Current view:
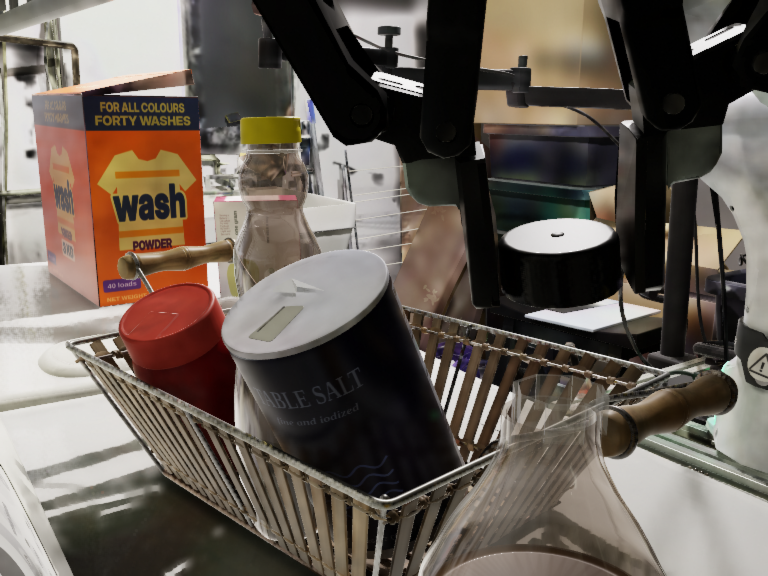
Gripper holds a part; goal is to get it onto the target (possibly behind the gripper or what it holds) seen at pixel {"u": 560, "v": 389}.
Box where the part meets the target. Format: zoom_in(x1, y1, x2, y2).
zoom_in(430, 200, 680, 450)
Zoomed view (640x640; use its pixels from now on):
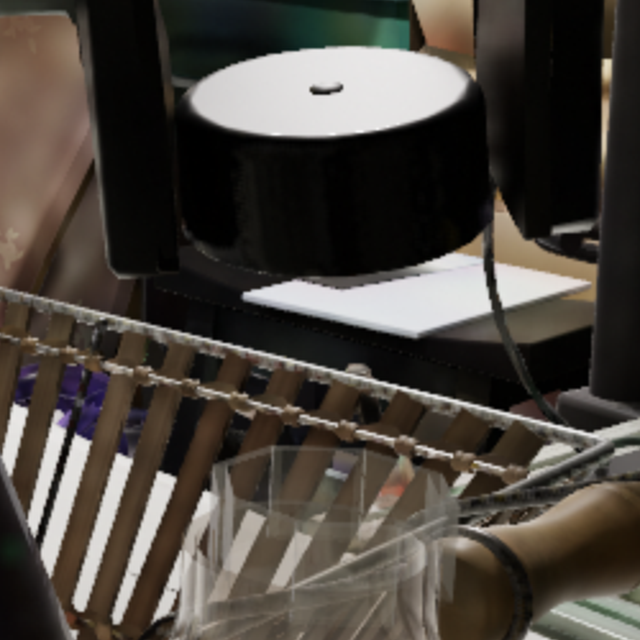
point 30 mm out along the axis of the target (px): (349, 190)
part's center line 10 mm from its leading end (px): (330, 121)
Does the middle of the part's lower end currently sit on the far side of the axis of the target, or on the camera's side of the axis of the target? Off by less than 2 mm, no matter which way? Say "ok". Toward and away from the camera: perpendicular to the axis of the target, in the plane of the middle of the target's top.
far side
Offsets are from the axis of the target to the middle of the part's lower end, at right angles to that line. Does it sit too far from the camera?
Yes.
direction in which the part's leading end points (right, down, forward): [0.12, 0.92, 0.36]
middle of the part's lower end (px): (334, 217)
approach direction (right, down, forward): [0.00, 0.98, 0.22]
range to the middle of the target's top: 20.6 cm
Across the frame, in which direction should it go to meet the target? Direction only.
right
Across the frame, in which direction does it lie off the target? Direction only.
left
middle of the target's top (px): (332, 484)
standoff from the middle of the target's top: 26.7 mm
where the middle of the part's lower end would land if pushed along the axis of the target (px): (319, 474)
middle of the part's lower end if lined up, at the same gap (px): (347, 223)
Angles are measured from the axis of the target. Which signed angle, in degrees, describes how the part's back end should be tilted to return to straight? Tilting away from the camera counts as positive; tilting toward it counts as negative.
+10.3°
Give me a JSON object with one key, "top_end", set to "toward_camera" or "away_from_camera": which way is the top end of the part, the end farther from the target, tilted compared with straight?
{"top_end": "toward_camera"}
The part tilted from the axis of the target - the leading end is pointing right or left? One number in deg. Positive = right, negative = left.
4.9
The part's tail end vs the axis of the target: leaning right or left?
left
